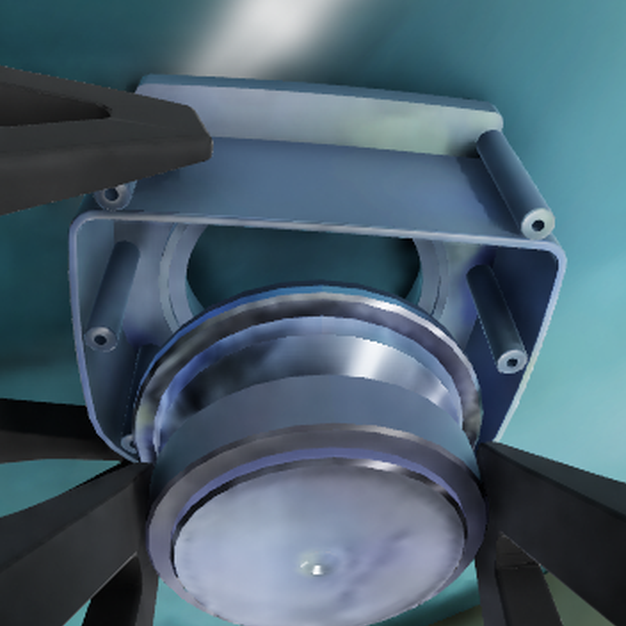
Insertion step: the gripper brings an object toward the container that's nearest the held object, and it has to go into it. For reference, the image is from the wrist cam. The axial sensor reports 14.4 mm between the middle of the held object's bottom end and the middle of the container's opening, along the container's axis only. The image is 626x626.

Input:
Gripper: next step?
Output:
Tilt the object's tail end 2.1 degrees to the far side, pivoting on its leading end. Shift the object 2.9 mm to the far side. Then push it straight in.
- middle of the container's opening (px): (308, 373)
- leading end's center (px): (307, 423)
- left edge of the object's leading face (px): (139, 433)
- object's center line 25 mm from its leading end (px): (320, 556)
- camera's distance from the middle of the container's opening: 12.5 cm
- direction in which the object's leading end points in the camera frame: [-0.03, -0.58, 0.81]
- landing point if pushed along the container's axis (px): (304, 361)
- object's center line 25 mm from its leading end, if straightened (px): (313, 560)
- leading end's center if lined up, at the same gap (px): (311, 436)
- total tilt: 2.8 degrees
